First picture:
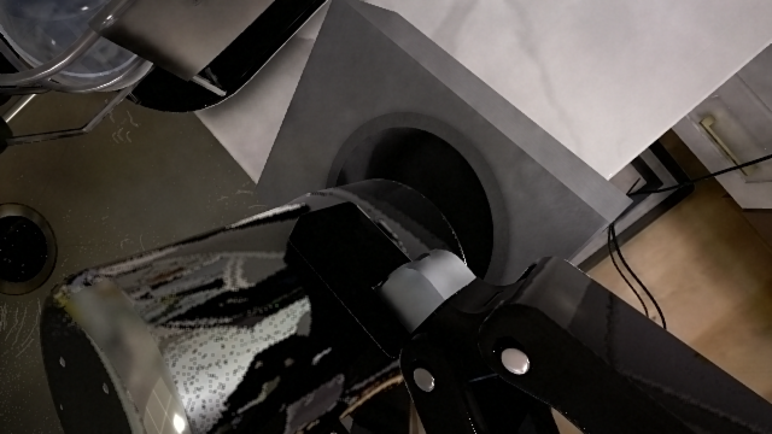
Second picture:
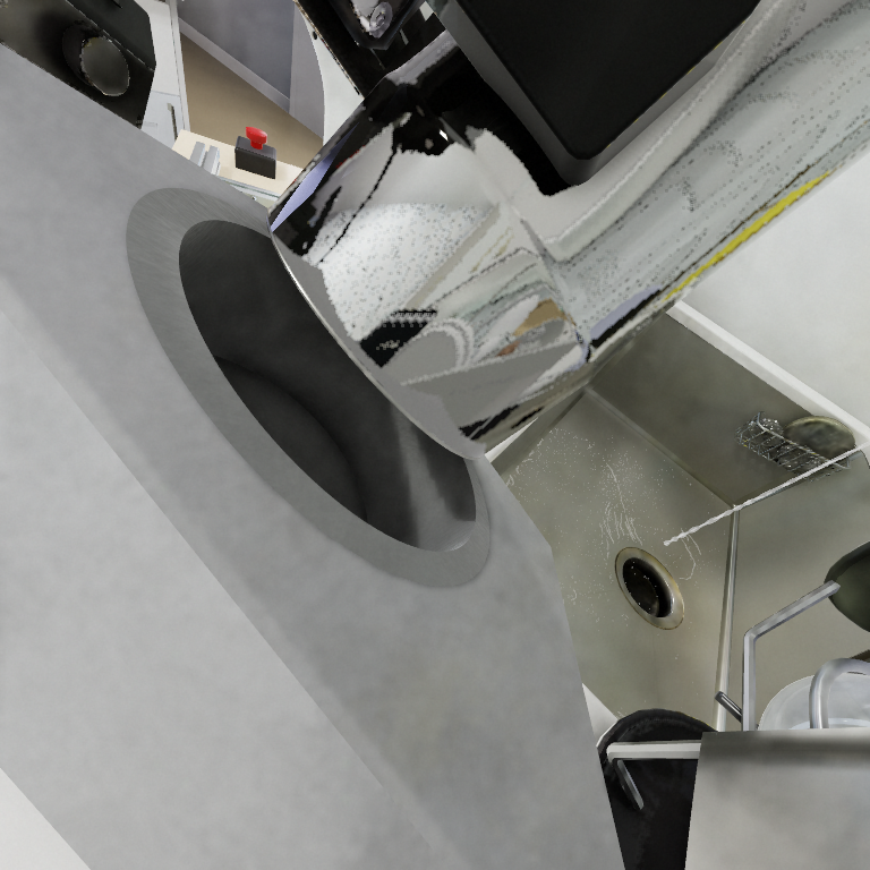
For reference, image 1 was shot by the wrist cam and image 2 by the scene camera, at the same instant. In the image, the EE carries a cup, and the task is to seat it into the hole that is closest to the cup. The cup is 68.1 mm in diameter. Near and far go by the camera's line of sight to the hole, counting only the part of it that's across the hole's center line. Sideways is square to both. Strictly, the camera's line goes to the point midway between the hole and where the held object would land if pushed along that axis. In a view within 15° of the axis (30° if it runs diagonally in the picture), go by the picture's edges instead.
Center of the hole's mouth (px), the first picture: (402, 225)
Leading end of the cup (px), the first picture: (386, 268)
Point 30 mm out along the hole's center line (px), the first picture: (347, 244)
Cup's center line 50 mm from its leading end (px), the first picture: (280, 321)
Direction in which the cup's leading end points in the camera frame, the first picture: [0.59, -0.20, 0.78]
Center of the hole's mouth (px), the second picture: (371, 383)
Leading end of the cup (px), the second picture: (395, 340)
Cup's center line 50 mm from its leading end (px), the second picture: (584, 175)
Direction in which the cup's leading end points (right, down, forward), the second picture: [-0.77, 0.57, 0.28]
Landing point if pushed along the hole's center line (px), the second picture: (377, 355)
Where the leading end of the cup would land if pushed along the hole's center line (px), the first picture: (395, 264)
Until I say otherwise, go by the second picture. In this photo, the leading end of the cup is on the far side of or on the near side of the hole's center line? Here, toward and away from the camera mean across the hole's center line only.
Far side
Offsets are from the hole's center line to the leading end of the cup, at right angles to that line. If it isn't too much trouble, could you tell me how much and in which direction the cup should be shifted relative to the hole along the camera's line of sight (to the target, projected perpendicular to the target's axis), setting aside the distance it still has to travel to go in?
16.1 mm toward the camera
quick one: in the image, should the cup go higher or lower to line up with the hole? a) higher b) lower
b
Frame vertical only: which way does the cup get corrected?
Toward the bottom
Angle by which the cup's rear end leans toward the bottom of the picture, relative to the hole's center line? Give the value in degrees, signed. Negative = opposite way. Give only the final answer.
-1.2
